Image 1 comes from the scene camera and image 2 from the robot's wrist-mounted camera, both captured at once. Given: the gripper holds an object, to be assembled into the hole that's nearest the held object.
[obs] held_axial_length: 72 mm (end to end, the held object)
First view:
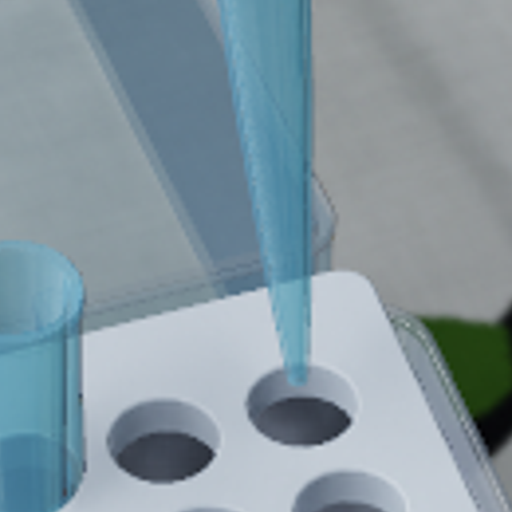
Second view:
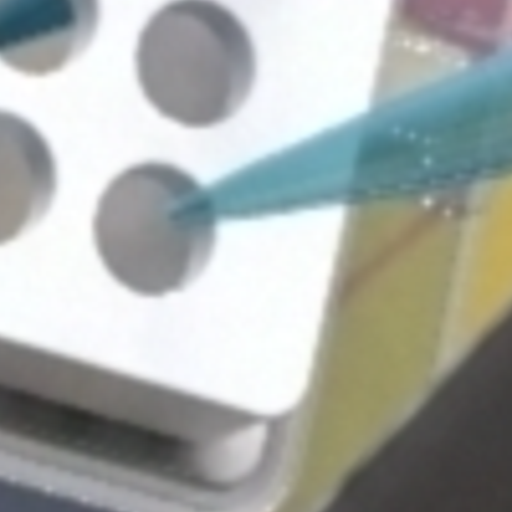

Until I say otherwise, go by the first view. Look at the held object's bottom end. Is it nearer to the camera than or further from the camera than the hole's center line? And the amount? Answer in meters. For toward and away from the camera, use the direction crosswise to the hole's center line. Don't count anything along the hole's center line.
Nearer, 0.0002 m

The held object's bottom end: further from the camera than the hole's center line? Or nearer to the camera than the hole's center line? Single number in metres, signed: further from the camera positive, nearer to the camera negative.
-0.0002

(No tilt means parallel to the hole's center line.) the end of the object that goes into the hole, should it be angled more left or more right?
left

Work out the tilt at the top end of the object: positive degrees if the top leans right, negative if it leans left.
-3.5°

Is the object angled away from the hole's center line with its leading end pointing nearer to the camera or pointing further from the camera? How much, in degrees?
Nearer, 7.0 degrees

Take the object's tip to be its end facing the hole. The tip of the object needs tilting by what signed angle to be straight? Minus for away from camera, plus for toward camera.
-7.0°

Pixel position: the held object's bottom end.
(298, 379)

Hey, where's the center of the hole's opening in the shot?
(303, 403)

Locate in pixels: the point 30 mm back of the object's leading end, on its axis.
(268, 48)

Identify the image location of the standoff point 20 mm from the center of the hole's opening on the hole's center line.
(302, 214)

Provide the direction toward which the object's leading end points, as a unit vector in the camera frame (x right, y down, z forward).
[0.10, 0.72, 0.69]

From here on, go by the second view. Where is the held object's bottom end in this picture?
(175, 214)

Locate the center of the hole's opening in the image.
(155, 230)

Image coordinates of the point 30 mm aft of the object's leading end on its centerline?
(463, 128)

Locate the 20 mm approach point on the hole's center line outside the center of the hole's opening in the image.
(296, 168)

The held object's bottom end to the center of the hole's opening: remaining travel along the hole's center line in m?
0.0029 m

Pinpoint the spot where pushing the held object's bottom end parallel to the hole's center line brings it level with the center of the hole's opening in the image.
(156, 223)

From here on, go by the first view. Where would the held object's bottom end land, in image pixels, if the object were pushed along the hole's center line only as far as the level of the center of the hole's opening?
(298, 405)

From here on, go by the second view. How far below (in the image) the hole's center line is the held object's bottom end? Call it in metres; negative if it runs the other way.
-0.0004
